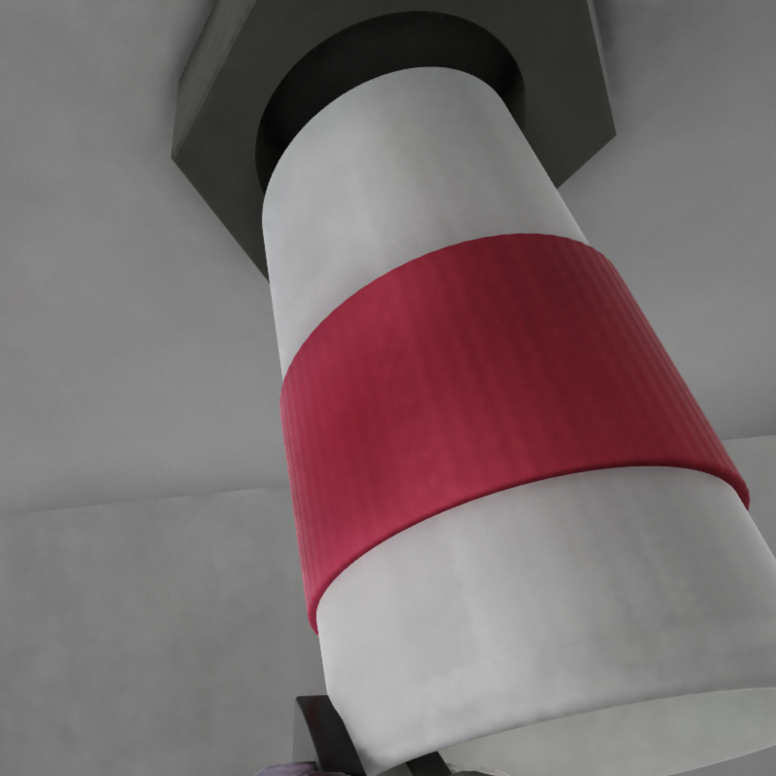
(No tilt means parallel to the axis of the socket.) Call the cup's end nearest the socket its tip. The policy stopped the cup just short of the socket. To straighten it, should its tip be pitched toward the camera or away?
Its tip should be pitched toward the camera.
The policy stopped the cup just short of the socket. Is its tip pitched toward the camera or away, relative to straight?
Its tip is pitched away from the camera.
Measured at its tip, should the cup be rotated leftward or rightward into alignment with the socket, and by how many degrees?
Rightward, 12°
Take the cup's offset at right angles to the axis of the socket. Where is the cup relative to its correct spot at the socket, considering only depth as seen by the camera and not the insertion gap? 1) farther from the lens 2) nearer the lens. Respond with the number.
1
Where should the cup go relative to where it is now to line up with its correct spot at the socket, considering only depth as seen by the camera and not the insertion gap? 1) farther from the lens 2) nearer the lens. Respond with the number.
2
